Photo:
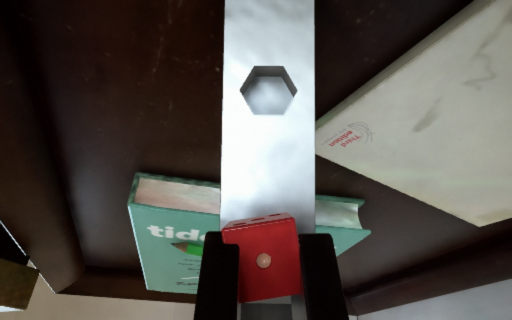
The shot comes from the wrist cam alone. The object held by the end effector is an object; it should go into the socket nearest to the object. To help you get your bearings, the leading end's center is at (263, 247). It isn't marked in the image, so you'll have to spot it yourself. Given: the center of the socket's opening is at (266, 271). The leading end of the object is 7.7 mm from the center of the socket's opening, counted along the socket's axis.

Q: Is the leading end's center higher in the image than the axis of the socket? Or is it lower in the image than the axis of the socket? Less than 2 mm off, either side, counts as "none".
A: higher
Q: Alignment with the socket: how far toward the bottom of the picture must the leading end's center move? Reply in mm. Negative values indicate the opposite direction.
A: 7.6
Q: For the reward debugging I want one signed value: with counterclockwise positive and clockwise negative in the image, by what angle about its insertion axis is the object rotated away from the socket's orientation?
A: 10°
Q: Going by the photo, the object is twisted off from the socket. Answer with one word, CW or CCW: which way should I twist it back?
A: CW
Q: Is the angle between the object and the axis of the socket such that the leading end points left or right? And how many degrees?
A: 0°
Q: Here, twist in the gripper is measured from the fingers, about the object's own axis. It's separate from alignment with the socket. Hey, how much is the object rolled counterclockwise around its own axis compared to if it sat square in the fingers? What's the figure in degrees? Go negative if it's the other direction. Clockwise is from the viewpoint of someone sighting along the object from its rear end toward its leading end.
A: 9
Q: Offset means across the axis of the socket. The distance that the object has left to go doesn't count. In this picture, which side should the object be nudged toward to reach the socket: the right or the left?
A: It should be nudged toward the right.
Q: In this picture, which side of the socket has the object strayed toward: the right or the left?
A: It has strayed toward the left.
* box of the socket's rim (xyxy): [235, 240, 297, 304]
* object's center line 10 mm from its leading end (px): (263, 255)
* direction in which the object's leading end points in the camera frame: [0.01, 0.08, 1.00]
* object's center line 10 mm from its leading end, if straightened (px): (263, 255)
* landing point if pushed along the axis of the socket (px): (263, 241)
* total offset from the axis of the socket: 7.7 mm
